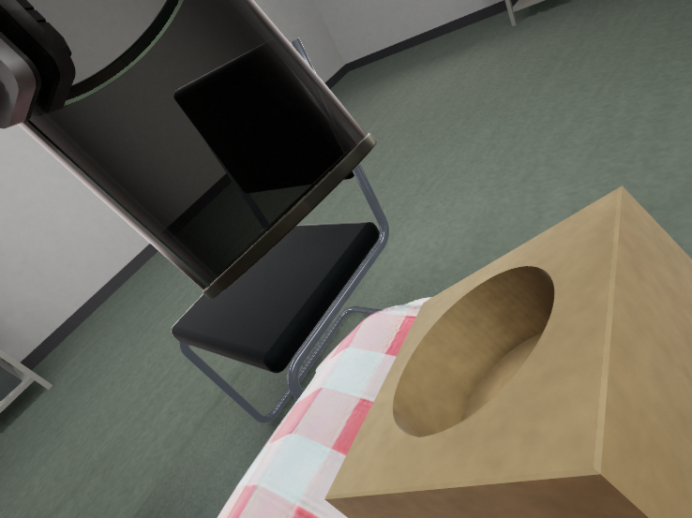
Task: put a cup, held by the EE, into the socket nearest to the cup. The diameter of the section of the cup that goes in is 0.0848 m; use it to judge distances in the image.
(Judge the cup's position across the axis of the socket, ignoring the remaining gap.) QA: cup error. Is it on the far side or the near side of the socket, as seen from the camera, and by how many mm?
Near side, 3.2 mm

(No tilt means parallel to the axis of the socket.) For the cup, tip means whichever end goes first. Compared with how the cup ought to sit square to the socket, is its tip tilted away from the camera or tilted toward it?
Away from the camera

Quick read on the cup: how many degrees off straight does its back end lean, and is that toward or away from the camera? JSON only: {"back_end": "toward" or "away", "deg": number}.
{"back_end": "toward", "deg": 5}

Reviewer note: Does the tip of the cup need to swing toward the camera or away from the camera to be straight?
The tip needs to swing 5° toward the camera.

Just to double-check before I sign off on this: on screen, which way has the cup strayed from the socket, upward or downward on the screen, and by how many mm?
Downward, 8.6 mm

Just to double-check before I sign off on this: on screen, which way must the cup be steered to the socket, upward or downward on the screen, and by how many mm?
Upward, 8.6 mm

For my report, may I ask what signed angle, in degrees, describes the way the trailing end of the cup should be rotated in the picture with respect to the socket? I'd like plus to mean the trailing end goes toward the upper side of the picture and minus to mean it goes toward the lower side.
-4°

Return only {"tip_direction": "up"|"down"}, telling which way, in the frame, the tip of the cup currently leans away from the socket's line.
{"tip_direction": "down"}

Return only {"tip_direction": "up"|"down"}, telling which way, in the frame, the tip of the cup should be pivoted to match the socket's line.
{"tip_direction": "up"}
